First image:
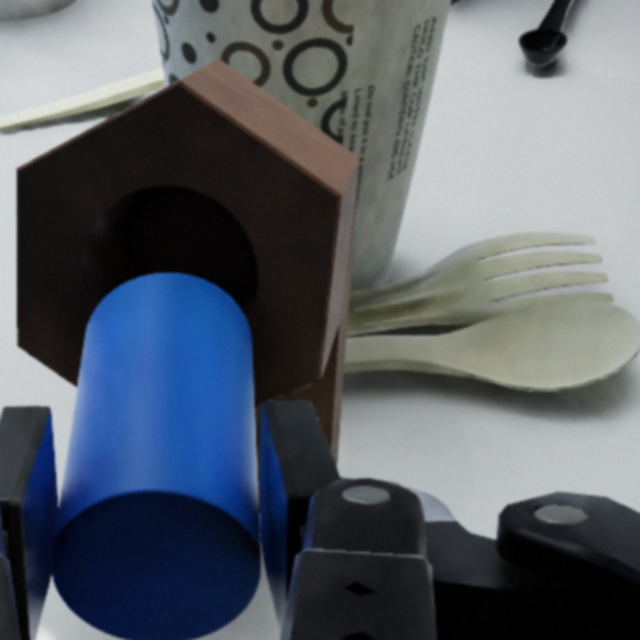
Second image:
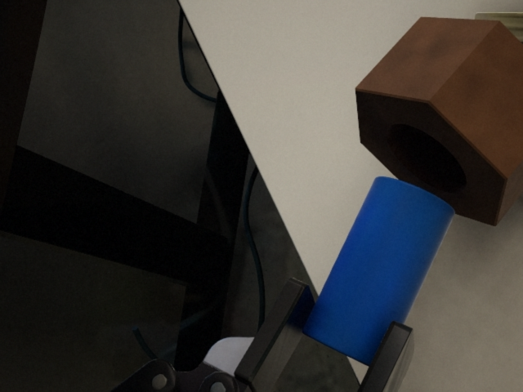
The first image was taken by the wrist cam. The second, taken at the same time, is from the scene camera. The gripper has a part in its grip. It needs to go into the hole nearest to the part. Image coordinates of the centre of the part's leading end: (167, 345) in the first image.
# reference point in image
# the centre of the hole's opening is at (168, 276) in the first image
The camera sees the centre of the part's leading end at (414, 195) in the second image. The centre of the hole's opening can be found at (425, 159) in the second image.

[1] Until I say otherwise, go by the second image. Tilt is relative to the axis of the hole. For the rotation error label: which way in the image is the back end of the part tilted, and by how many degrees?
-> Right, 15°
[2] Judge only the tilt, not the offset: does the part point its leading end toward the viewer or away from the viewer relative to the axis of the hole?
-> toward
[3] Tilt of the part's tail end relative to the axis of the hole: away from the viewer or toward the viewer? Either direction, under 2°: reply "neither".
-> away
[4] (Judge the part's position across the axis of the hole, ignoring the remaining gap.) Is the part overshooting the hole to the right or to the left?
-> right
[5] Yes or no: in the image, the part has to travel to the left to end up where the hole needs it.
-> Yes
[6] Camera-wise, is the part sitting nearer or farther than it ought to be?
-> farther
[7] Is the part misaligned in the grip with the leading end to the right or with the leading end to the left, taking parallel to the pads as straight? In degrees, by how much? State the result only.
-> 2° right
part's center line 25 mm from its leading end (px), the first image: (164, 428)
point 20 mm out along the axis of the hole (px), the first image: (142, 306)
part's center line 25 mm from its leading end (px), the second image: (384, 260)
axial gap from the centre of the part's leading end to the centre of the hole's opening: 9 mm
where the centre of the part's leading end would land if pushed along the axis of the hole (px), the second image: (430, 177)
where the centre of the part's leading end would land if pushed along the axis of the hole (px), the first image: (178, 330)
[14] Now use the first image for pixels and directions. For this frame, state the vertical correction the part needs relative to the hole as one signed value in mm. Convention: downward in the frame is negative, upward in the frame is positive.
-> +10 mm
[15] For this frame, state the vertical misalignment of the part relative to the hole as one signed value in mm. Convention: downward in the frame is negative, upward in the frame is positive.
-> -10 mm
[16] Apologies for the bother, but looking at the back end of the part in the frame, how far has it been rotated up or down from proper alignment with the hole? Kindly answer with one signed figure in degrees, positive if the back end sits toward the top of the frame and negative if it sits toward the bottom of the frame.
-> -14°
